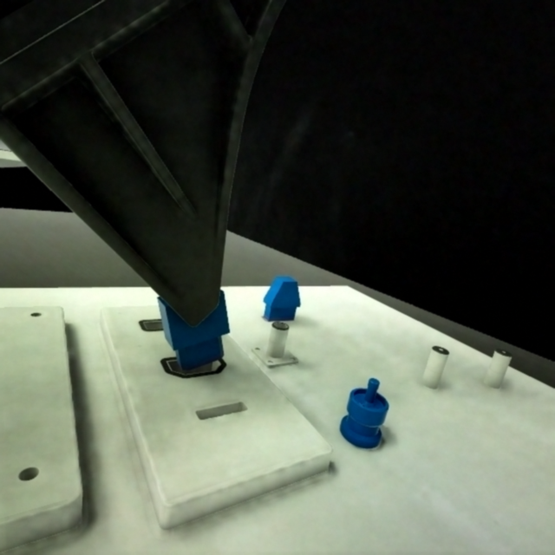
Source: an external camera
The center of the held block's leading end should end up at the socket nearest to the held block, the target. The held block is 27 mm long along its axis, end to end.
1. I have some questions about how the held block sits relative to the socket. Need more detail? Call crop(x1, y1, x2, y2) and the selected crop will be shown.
crop(150, 290, 260, 400)
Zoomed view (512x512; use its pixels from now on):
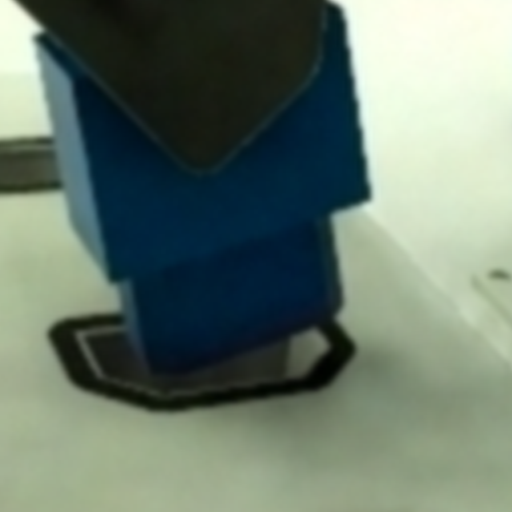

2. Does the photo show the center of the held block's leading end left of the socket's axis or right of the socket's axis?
right

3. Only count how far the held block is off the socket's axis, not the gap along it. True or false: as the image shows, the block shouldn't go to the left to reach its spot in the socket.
False

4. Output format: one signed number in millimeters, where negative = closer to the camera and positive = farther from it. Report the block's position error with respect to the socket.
-1.1

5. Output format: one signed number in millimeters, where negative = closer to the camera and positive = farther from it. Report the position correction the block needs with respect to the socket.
1.1

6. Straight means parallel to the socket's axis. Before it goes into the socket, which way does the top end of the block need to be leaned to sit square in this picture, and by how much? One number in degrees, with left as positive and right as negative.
-15°

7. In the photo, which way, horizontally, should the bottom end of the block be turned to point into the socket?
Left

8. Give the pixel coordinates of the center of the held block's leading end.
(241, 328)

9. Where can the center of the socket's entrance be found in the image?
(211, 350)

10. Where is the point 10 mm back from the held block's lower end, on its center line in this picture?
(222, 217)

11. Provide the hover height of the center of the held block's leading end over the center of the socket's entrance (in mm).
2.9 mm

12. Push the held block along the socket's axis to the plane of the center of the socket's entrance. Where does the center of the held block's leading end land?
(237, 360)
